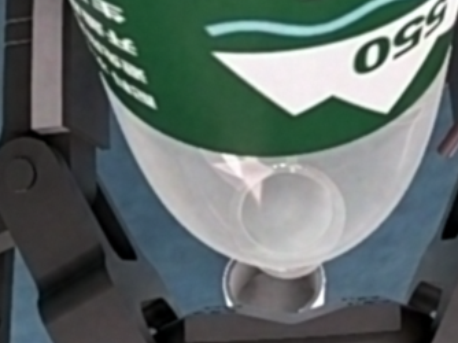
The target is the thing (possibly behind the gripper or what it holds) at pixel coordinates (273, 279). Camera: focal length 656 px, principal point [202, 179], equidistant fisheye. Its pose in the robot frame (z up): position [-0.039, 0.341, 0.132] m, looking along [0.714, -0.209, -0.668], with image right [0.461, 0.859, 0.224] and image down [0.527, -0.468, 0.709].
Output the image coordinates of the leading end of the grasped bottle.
[288, 238]
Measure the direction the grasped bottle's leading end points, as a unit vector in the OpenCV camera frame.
[0.14, 0.48, 0.87]
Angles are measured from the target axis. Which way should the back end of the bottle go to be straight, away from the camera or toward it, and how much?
Away from the camera, 12 degrees.
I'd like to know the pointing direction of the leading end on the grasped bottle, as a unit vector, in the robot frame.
[0.94, -0.28, -0.21]
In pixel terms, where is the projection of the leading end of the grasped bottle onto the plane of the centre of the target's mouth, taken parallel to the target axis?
[289, 257]
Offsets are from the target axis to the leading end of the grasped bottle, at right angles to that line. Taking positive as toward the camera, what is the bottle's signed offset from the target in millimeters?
-7.8 mm
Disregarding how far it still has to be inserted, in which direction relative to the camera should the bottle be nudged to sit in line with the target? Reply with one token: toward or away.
toward
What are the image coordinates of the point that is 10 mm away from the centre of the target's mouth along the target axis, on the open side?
[272, 261]
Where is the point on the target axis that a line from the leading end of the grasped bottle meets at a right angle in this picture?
[272, 260]
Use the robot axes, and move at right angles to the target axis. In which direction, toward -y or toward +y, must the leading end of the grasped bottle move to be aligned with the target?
-y
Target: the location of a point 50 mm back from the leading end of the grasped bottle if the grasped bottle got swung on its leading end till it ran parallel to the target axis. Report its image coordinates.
[280, 120]
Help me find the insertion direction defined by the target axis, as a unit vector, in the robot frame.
[0.94, -0.35, 0.00]
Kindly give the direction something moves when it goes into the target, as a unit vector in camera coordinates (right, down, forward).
[0.14, 0.65, 0.74]
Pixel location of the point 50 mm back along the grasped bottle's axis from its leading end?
[282, 154]
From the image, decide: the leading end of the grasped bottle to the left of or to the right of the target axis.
right
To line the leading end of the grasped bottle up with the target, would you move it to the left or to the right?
left
